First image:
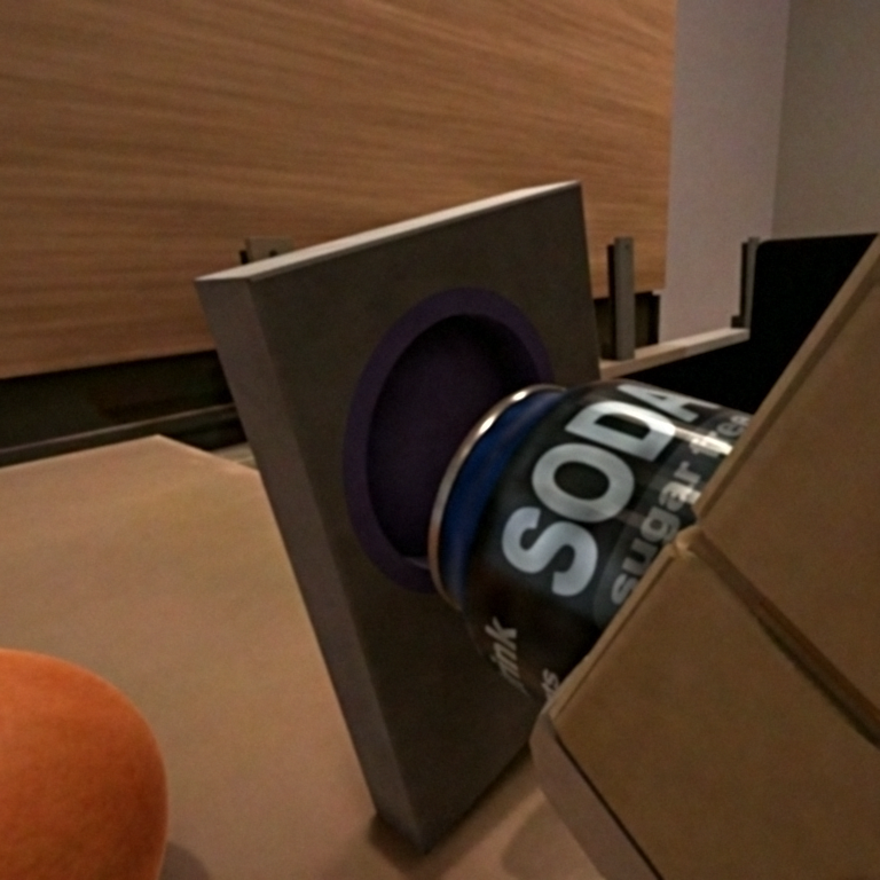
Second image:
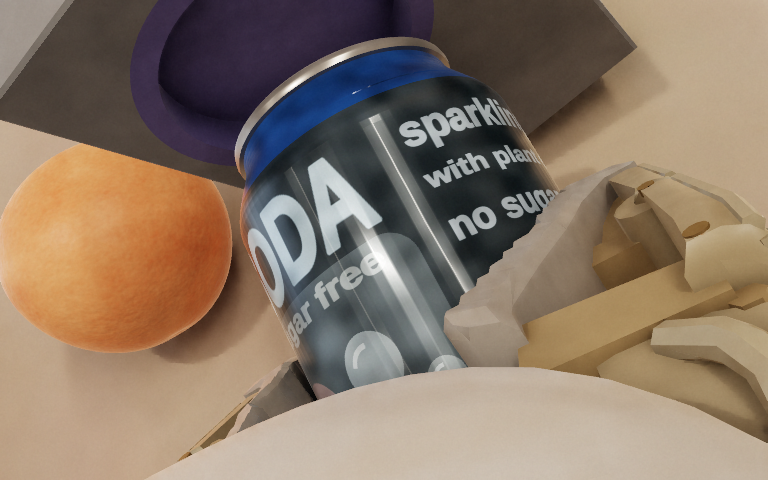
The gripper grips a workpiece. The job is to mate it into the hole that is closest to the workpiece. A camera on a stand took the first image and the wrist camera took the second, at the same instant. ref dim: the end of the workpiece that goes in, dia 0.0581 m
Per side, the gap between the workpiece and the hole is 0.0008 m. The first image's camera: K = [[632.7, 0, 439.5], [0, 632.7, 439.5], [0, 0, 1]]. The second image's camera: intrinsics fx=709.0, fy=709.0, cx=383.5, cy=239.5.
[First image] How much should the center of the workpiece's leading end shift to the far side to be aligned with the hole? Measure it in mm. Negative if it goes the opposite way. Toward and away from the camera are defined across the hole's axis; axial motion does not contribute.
-6.7

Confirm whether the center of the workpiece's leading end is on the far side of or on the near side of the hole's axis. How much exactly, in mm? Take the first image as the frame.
6.7 mm to the far side

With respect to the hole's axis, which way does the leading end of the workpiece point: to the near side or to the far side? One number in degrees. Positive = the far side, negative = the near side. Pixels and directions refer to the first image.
-3

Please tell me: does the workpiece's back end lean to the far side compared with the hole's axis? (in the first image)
Yes

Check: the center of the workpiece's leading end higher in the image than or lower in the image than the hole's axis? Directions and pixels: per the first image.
Lower

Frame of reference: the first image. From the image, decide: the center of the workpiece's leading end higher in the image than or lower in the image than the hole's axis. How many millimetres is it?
9.9 mm lower

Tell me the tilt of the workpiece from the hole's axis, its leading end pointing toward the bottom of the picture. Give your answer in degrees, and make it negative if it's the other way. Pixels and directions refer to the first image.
-9

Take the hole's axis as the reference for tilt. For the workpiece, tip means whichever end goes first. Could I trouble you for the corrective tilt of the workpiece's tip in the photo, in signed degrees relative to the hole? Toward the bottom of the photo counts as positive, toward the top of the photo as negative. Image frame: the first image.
+9°
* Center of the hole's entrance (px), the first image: (467, 444)
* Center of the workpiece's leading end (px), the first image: (514, 500)
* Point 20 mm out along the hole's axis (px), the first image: (537, 459)
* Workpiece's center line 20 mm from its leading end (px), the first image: (588, 536)
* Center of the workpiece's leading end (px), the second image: (343, 116)
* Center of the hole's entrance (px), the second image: (291, 63)
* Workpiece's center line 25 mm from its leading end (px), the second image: (391, 205)
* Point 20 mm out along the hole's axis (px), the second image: (322, 128)
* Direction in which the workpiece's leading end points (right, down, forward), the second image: [-0.44, -0.85, 0.30]
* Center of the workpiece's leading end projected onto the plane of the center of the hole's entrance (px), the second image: (325, 81)
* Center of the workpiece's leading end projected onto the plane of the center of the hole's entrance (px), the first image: (476, 489)
